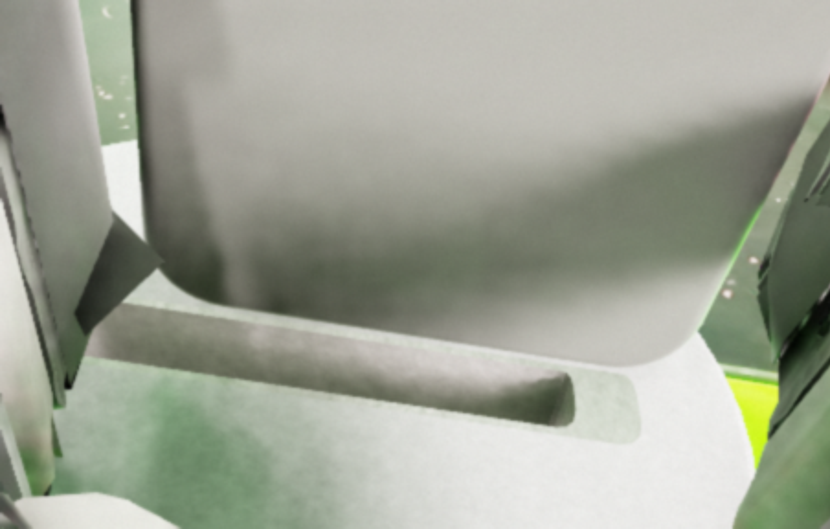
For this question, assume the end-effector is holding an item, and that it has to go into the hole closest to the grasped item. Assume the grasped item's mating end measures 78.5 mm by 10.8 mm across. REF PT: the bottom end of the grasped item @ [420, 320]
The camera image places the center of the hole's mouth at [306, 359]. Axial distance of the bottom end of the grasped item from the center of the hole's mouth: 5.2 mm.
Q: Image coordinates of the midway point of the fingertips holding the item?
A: [479, 33]
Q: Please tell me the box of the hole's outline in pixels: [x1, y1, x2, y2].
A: [5, 289, 577, 430]
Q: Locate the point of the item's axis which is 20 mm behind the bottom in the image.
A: [443, 216]
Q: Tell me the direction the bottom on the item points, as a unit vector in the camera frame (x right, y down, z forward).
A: [-0.19, 0.73, 0.65]
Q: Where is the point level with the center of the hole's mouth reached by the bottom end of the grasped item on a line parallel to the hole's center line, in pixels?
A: [415, 346]
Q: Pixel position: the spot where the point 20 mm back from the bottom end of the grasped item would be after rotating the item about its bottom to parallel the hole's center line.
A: [442, 208]
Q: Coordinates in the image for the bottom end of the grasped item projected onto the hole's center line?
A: [309, 332]
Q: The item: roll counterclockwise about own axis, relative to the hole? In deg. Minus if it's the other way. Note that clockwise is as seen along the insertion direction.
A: 1
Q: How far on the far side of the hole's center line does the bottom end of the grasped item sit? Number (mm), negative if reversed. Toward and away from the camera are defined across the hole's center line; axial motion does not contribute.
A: 6.2
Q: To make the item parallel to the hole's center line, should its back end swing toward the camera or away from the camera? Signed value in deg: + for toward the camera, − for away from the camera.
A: -5
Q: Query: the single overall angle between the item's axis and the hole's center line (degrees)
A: 5
